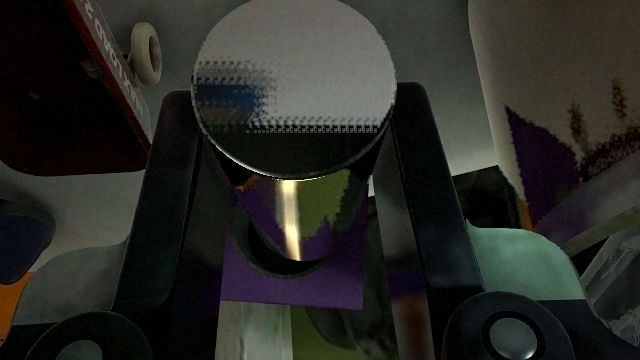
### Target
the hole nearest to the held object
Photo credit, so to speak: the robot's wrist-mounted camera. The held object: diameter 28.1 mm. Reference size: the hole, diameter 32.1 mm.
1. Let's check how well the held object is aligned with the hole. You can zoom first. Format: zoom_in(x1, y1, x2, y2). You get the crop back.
zoom_in(130, 0, 480, 350)
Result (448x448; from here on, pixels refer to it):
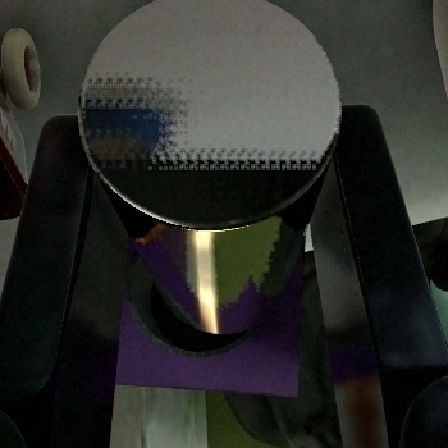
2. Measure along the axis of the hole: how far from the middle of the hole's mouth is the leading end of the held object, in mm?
Hard to tell when looking along the axis: about 15 to 33 mm. A look from the side would help.
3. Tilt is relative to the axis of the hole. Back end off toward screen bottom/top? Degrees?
Toward screen top, 4.8°
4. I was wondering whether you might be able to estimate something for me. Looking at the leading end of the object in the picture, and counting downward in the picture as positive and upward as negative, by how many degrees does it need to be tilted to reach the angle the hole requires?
-4.8°
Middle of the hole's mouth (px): (199, 283)
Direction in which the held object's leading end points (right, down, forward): [-0.01, 0.27, 0.96]
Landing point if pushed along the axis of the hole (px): (224, 279)
